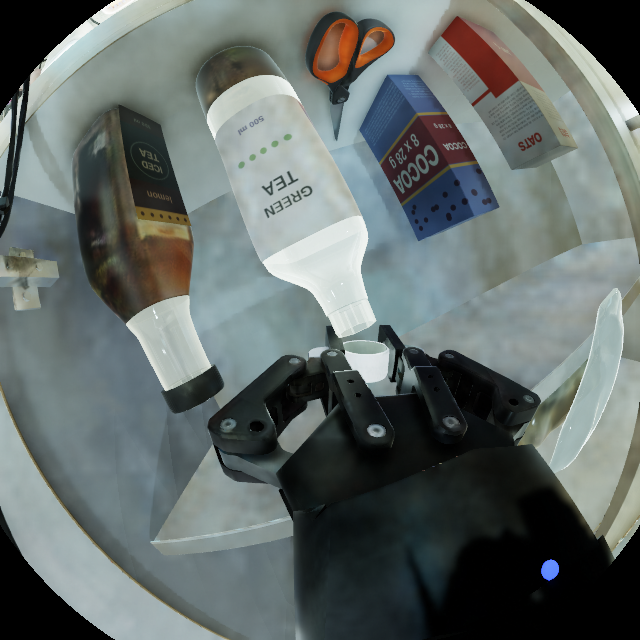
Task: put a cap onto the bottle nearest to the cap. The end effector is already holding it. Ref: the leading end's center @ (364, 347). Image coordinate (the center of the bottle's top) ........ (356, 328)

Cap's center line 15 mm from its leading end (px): (362, 370)
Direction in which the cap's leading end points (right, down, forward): [0.00, -0.98, -0.19]
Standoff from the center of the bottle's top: 12.0 mm
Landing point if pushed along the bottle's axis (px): (356, 328)
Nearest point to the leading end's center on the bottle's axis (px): (364, 347)
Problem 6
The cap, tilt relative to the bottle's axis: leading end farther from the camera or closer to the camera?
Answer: Closer
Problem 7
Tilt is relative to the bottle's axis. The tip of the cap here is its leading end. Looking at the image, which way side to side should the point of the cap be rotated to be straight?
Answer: Left
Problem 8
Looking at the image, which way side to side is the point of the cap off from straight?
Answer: Right
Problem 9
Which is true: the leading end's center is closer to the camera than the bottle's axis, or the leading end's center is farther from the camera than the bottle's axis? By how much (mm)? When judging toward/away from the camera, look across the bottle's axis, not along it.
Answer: Hard to tell from this view: probably between 6.0 mm closer and 8.0 mm farther. I'd look again from closer, or from another side.
